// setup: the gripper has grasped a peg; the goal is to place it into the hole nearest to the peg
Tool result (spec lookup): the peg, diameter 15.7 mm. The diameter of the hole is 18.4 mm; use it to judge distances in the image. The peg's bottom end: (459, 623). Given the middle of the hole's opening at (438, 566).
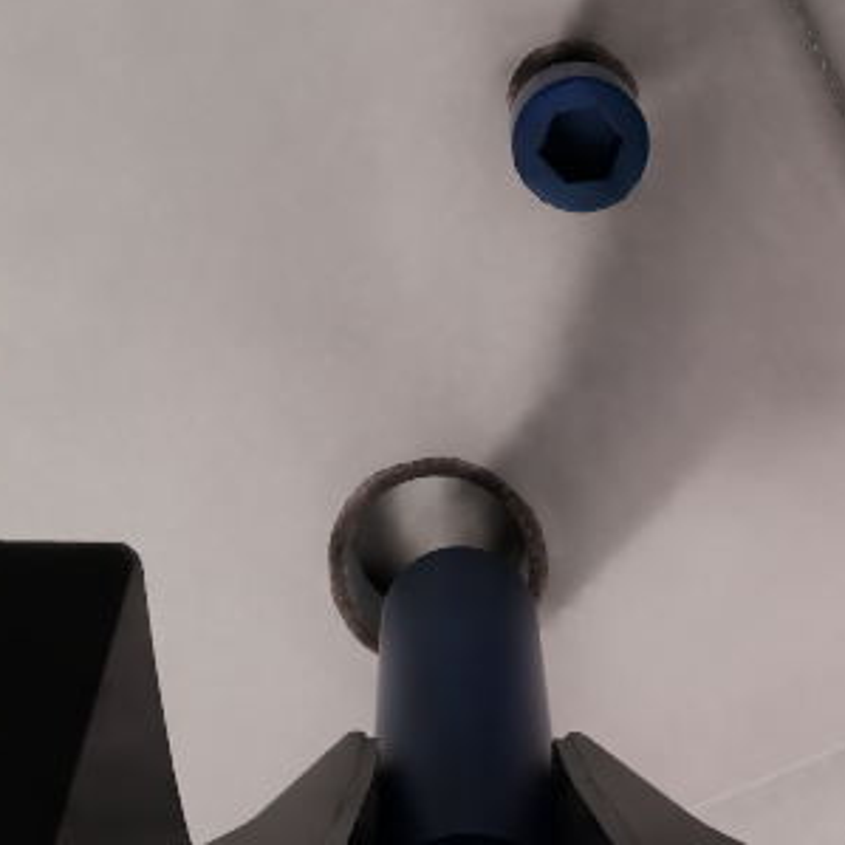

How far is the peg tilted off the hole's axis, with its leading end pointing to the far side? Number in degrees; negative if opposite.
+1
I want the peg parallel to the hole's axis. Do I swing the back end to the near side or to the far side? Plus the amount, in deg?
Far side, 1°
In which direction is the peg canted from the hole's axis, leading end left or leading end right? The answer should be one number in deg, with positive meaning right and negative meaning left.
-1
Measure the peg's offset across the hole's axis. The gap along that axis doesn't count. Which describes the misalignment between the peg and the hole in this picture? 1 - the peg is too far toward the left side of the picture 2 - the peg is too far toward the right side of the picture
2
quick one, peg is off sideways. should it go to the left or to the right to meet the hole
to the left
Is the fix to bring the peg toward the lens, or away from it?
Toward the lens, 3.6 mm.
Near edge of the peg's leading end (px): (460, 543)
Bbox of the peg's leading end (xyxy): [381, 544, 537, 701]
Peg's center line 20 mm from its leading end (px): (462, 730)
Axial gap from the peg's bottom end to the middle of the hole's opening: 4.5 mm
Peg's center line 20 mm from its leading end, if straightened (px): (460, 735)
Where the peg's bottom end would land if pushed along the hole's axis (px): (459, 601)
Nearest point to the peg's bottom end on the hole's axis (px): (438, 587)
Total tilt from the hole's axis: 2°
